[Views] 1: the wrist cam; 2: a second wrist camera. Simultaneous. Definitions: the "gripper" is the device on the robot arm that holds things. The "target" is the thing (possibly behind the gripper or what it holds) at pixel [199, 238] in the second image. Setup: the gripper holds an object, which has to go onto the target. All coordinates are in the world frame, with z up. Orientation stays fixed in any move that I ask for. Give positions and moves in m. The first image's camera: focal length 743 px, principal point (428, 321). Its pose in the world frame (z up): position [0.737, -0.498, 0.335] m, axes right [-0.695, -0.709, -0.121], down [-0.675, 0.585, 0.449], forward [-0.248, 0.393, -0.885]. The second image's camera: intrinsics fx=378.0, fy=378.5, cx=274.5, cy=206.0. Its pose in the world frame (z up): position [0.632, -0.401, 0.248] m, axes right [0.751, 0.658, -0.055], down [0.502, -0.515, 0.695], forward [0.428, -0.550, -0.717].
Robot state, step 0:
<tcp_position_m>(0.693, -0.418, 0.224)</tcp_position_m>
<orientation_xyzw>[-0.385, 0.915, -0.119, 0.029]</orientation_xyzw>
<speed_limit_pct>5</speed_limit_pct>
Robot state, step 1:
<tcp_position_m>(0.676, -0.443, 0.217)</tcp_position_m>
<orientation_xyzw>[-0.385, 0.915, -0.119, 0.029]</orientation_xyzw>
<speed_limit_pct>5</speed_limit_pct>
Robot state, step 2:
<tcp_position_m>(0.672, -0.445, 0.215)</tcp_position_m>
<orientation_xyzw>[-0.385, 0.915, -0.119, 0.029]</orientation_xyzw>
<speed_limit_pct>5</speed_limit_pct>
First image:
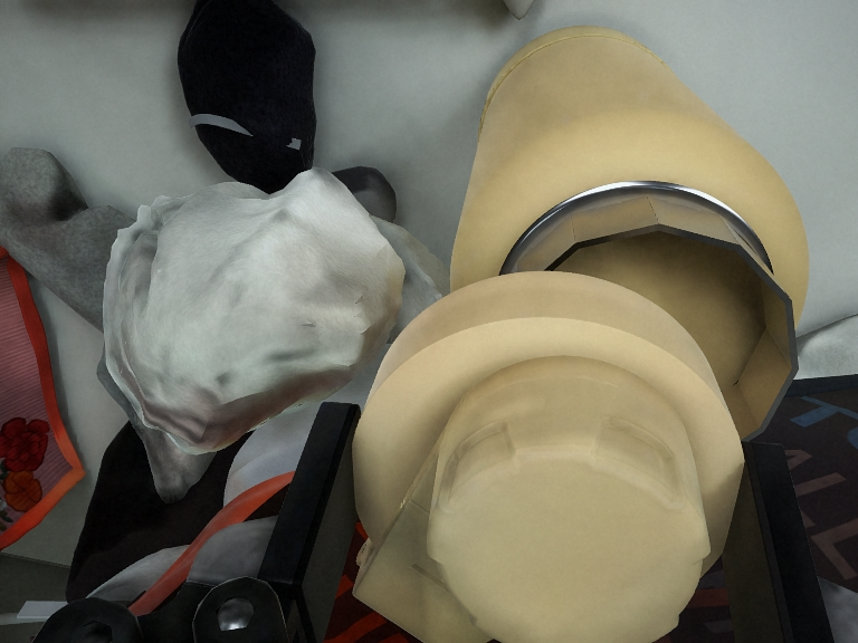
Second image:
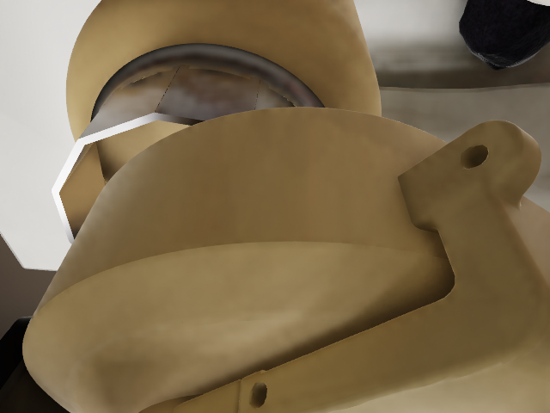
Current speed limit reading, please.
5%
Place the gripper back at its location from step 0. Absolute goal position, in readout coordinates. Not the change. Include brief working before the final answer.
Now at (0.672, -0.445, 0.215)
Move by (0.021, 0.027, 0.009)
x: 0.672 + 0.021 = 0.693
y: -0.445 + 0.027 = -0.418
z: 0.215 + 0.009 = 0.224
Answer: (0.693, -0.418, 0.224)
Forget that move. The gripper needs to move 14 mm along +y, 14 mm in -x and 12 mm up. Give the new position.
(0.658, -0.431, 0.227)
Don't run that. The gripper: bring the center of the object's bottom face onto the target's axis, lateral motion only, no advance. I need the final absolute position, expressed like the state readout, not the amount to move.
(0.662, -0.465, 0.215)
